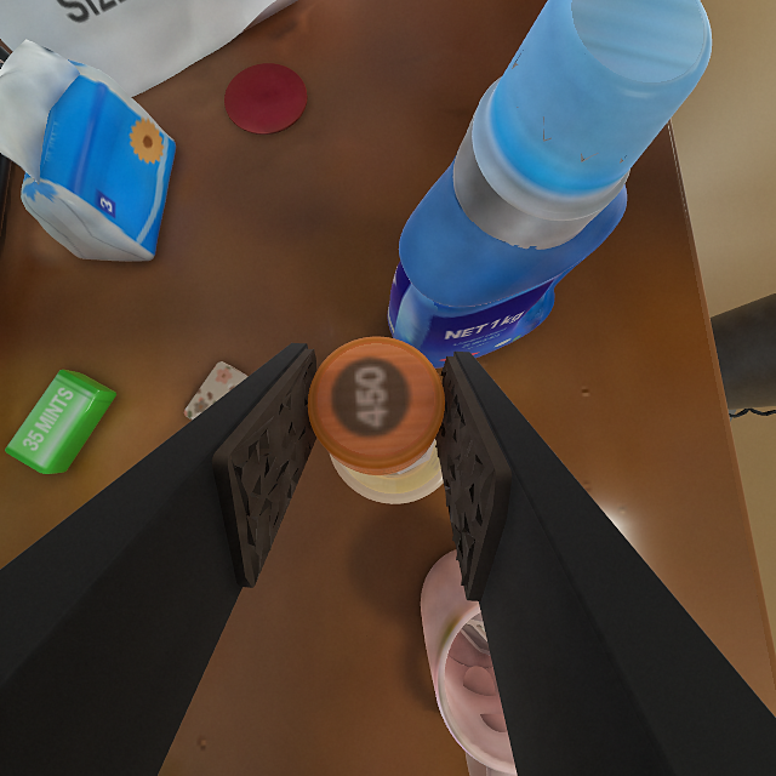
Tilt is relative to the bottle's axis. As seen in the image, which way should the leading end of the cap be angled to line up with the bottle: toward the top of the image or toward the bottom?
top

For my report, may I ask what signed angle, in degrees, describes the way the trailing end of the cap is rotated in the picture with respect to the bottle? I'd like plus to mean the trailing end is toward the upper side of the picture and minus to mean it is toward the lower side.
+9°

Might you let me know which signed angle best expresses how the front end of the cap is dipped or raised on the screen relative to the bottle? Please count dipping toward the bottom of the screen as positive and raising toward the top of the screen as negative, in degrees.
+9°

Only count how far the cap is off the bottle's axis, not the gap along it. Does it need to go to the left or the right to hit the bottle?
right

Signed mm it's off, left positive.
5.5 mm

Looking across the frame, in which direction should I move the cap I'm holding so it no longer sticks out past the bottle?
To the right.

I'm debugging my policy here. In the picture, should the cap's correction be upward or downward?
Downward

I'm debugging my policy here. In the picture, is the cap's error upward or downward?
Upward
